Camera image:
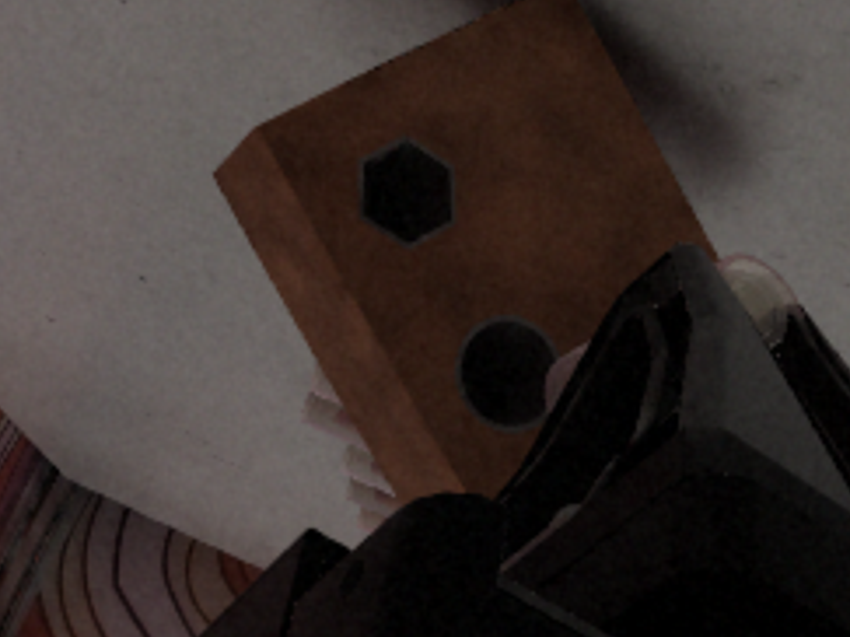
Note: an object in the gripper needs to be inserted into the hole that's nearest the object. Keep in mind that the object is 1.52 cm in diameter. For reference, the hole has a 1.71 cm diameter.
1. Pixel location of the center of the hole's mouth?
[510, 373]
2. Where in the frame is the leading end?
[588, 404]
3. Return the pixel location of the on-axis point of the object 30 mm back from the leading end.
[726, 327]
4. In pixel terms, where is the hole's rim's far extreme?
[555, 360]
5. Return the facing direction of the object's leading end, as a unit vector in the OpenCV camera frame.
[-0.65, 0.31, 0.70]
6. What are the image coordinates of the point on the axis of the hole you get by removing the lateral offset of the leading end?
[600, 343]
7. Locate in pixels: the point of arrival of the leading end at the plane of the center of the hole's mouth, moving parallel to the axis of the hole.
[498, 427]
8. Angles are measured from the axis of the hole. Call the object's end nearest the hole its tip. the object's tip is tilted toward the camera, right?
yes
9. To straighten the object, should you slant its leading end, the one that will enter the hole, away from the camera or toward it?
away
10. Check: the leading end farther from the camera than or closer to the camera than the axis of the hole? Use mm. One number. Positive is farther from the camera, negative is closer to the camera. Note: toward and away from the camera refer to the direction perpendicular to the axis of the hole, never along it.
-5
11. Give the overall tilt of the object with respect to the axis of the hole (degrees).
16 degrees
